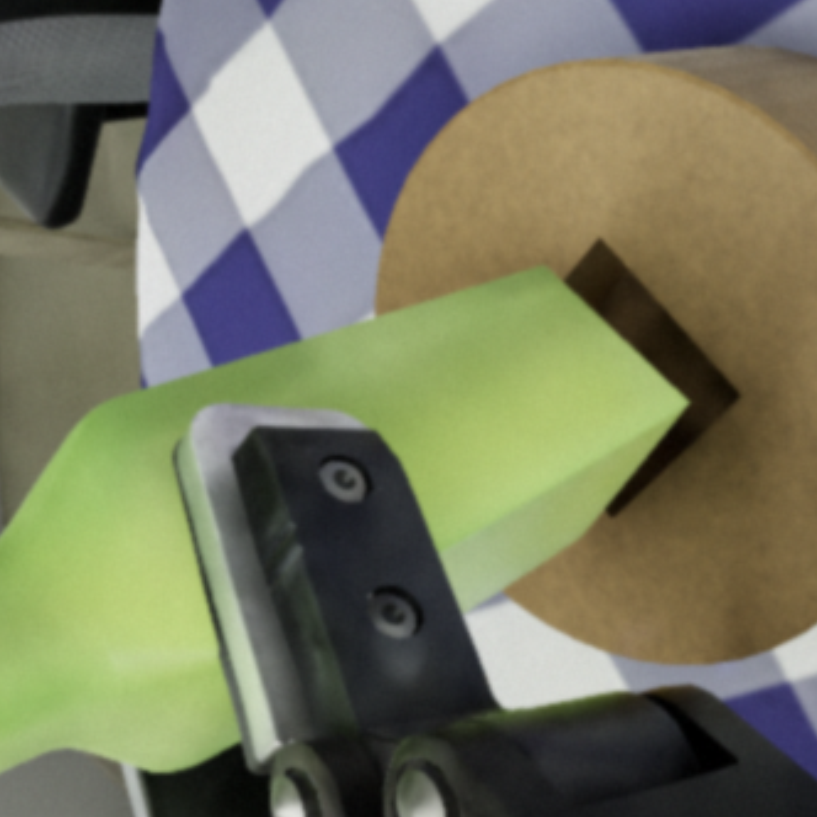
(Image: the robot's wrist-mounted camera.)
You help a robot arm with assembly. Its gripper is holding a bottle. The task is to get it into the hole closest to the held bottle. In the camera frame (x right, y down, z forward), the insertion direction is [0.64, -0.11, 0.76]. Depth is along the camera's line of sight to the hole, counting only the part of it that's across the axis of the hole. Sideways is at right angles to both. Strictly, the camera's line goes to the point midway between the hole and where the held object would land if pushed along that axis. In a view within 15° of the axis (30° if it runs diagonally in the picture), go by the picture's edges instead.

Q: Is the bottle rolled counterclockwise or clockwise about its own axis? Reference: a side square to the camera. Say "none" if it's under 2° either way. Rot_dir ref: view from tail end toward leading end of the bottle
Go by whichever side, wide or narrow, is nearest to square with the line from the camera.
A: Counterclockwise
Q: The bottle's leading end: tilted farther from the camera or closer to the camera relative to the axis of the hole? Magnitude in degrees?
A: 0°
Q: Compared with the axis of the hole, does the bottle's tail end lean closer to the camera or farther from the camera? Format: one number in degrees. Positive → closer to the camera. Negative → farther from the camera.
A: 0
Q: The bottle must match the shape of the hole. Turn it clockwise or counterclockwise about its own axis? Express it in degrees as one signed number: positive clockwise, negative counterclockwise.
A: +6
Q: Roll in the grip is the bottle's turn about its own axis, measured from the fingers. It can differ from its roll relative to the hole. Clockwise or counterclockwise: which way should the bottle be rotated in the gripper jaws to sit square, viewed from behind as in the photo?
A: Clockwise
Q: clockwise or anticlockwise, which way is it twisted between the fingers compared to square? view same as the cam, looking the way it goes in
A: anticlockwise
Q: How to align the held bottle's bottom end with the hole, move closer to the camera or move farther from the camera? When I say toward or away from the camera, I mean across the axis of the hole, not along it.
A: Closer
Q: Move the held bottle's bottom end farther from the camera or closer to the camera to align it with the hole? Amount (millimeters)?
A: Closer, 2 mm
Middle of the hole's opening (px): [607, 383]
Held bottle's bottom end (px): [572, 399]
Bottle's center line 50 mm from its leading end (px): [347, 513]
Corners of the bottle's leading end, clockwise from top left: [553, 265], [694, 399], [590, 526], [467, 398]
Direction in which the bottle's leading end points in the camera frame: [0.64, -0.11, 0.76]
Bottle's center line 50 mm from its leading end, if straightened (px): [345, 514]
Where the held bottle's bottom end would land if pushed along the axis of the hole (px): [595, 387]
